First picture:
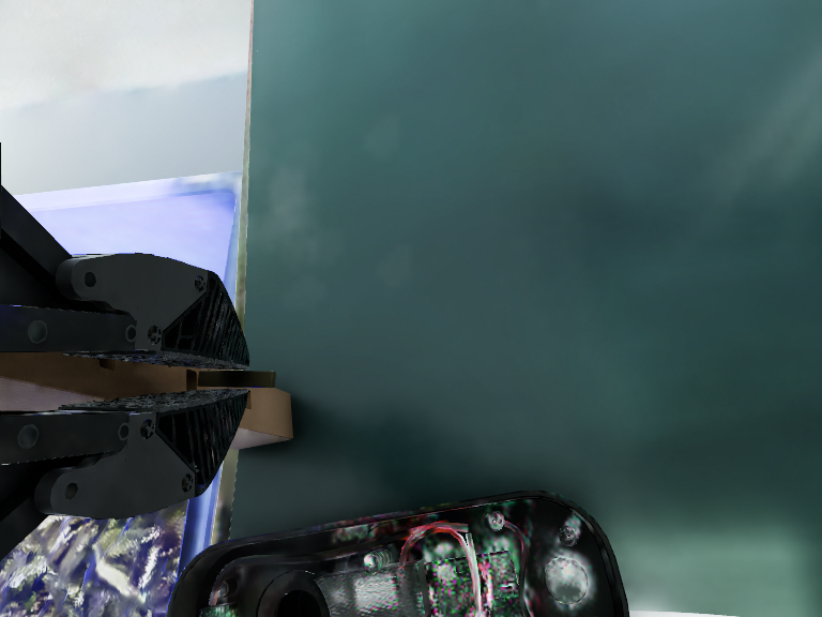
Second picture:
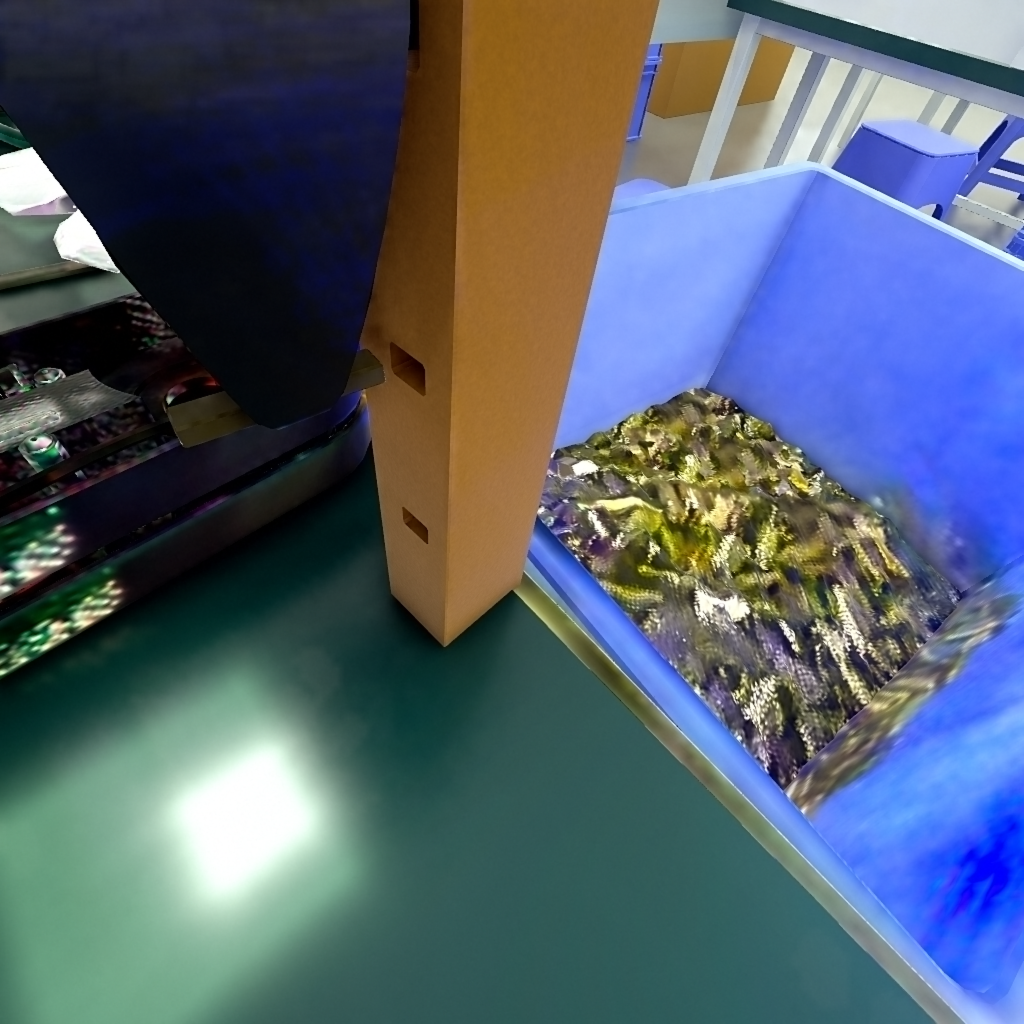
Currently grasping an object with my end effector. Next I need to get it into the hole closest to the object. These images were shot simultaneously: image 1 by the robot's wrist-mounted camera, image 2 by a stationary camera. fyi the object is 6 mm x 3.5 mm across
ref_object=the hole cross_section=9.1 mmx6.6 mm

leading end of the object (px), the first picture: [200, 378]
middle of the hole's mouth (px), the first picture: [191, 381]
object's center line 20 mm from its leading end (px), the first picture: [248, 379]
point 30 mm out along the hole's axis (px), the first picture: [263, 366]
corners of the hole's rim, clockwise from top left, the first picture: [186, 368], [196, 371], [196, 394], [186, 391]
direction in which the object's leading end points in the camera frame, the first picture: [-0.98, 0.01, 0.19]
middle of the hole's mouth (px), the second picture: [407, 369]
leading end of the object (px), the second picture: [377, 364]
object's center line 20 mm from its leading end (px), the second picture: [249, 405]
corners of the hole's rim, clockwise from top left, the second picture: [389, 339], [425, 366], [425, 398], [391, 372]
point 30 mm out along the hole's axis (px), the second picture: [239, 450]
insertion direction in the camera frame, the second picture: [0.69, -0.52, 0.51]
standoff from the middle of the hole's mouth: 6 mm
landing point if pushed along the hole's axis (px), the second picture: [404, 352]
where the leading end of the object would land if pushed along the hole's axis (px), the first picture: [186, 381]
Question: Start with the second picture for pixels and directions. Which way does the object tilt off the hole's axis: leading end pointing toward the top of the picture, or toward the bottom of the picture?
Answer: down
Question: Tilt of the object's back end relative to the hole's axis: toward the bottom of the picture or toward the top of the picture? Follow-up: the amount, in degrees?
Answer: up, 6.8°
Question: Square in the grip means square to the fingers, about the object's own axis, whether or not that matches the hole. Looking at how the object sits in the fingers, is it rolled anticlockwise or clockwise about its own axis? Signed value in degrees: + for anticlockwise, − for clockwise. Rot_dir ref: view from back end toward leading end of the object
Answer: -5.0
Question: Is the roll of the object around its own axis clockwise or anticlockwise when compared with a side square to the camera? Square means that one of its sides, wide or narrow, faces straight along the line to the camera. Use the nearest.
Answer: clockwise
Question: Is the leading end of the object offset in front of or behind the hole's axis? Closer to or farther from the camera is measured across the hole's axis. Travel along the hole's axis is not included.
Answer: in front
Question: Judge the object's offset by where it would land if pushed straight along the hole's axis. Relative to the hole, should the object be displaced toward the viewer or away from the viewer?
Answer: Away from the viewer
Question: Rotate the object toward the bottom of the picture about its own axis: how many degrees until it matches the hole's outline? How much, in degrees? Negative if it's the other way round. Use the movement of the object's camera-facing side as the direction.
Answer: 6.4
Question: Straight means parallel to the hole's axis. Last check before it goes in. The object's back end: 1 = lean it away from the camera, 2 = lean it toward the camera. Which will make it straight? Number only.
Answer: 2
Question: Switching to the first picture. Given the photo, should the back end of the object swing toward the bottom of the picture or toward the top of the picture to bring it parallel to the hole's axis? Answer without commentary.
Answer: up
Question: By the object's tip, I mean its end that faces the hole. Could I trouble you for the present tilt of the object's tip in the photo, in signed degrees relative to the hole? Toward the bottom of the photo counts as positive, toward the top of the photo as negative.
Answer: -11.4°
